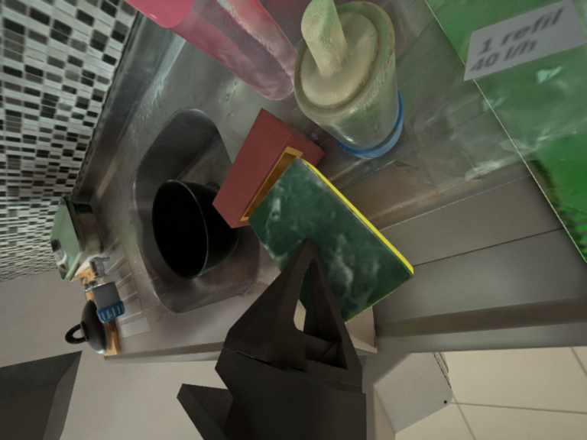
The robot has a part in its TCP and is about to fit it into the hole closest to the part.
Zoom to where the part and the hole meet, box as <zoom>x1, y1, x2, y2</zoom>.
<zoom>210, 140, 460, 390</zoom>
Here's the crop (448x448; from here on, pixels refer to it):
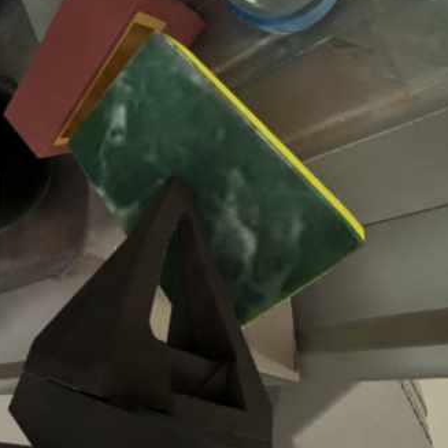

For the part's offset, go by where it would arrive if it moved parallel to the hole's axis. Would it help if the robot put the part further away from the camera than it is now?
Yes

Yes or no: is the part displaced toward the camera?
Yes

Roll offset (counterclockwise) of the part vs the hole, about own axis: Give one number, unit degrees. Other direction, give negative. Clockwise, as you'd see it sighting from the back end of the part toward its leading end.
-4

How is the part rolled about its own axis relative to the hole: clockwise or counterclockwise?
clockwise

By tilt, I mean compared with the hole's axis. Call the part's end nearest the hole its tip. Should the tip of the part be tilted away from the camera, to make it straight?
No

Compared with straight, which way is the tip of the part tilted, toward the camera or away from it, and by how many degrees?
Away from the camera, 5°

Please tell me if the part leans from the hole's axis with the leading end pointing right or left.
right

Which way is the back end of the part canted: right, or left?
It's canted left.

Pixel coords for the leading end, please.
(120, 93)

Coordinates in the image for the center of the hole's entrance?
(108, 86)

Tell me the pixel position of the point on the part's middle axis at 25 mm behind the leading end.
(148, 128)

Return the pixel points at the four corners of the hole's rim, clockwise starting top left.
(133, 21), (160, 31), (89, 134), (59, 138)

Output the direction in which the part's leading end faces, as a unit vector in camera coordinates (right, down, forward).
[-0.58, -0.73, 0.37]

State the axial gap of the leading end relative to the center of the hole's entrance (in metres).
0.012

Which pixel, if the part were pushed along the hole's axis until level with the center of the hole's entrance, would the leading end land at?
(105, 78)
